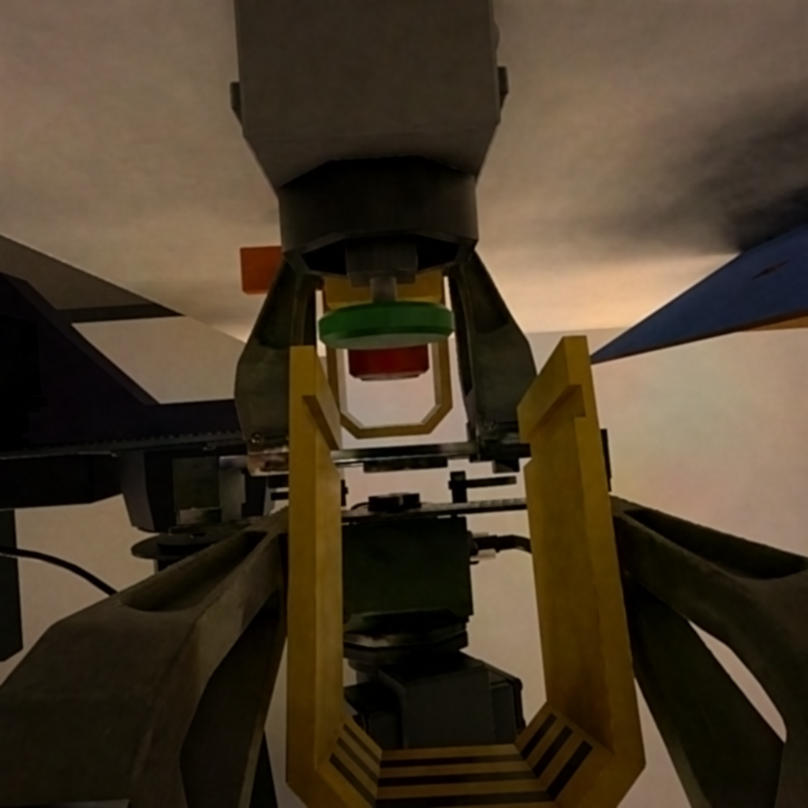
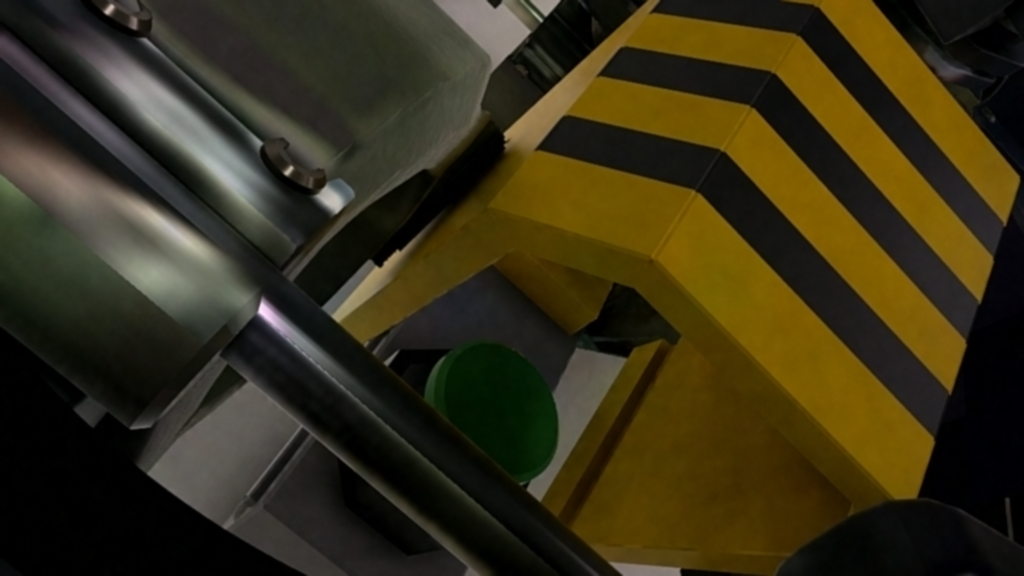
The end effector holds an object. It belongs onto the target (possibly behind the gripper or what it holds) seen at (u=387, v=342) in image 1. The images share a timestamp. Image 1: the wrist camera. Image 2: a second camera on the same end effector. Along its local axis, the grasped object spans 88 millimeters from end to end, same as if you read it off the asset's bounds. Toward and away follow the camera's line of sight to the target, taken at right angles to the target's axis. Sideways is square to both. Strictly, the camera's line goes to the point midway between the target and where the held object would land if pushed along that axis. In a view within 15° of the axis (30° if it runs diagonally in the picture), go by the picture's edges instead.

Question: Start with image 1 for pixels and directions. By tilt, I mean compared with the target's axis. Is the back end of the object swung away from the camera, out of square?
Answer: No

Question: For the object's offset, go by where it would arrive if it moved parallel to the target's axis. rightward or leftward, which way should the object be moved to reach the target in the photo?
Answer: leftward

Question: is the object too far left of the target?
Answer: no

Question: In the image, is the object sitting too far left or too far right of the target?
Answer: Right
